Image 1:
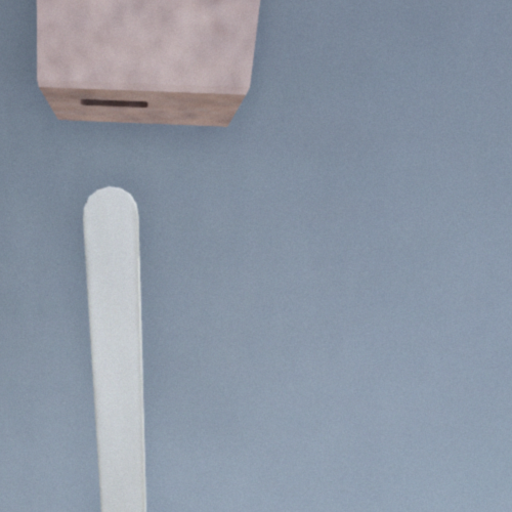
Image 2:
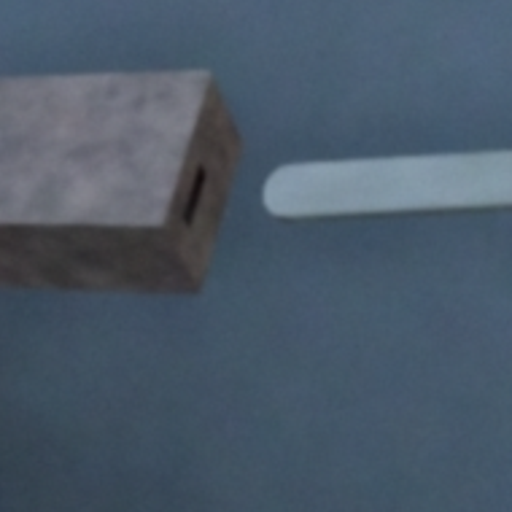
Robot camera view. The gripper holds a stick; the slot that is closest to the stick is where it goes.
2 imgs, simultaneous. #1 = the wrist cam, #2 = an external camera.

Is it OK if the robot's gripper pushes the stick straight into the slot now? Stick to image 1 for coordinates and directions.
No. Tilt the stick's back end 5.4° left, pivoting on its leading end. Roll it 8.8° clockwise, as seen from its back end. Then push it straight in.
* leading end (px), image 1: (109, 187)
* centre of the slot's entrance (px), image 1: (113, 103)
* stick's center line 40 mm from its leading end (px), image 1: (123, 504)
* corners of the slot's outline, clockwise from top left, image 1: (78, 99), (148, 101), (147, 107), (81, 105)
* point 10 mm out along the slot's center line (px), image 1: (109, 205)
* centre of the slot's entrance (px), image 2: (194, 195)
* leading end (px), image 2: (264, 194)
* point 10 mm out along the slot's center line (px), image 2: (282, 196)
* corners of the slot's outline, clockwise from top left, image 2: (200, 161), (206, 174), (189, 229), (182, 217)
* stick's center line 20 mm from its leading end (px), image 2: (454, 183)
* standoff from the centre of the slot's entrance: 8.1 mm
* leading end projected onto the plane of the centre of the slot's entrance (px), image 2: (193, 194)
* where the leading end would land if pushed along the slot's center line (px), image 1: (112, 102)
